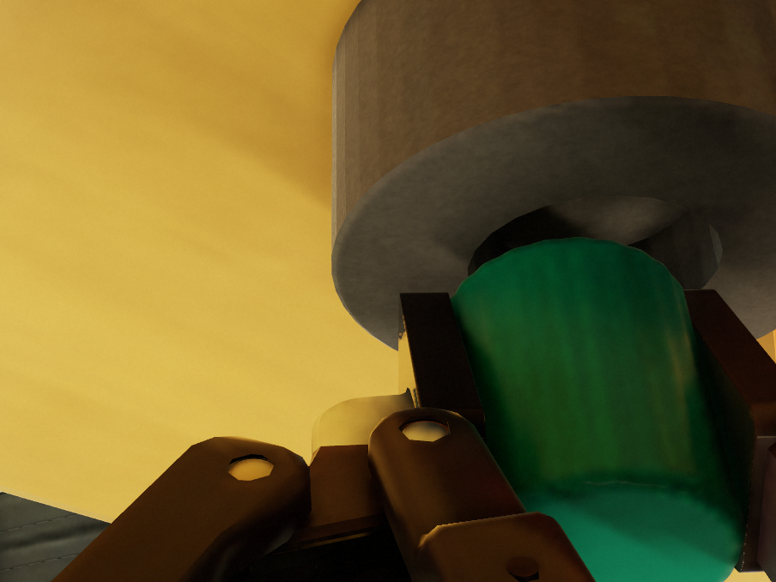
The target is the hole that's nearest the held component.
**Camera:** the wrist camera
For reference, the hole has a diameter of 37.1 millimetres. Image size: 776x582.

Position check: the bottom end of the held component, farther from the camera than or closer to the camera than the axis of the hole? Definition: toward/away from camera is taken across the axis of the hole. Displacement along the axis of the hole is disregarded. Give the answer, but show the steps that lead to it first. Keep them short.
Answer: Leading end at x=561, y=319, hole at x=593, y=268
Gap along the axis ≈ 9.7 mm
Pushed straight in, it lands at x=554, y=260
Its miss has a component of 12.1 px closer to the camera
Scale that way ≈ 3.54 px/mm
Offset = 12.1 / 3.54 = 3.4 mm
Final answer: Closer

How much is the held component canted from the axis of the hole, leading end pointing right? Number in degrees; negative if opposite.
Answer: -2

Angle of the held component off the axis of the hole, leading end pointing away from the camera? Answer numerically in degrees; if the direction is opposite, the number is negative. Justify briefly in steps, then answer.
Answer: If it were straight, the held component would be seen about 61° from end-on
It's seen about 48° from end-on
Its rear end leans 61 - 48 = 13° closer to the camera, so its leading end points farther from the camera
Final answer: 13
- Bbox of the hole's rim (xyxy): [467, 195, 722, 329]
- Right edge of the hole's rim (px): x=722, y=252
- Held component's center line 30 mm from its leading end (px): x=594, y=502
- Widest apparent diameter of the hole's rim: 256 px
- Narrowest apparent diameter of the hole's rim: 131 px
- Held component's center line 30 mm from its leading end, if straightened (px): x=588, y=527
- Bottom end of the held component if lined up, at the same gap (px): x=602, y=326
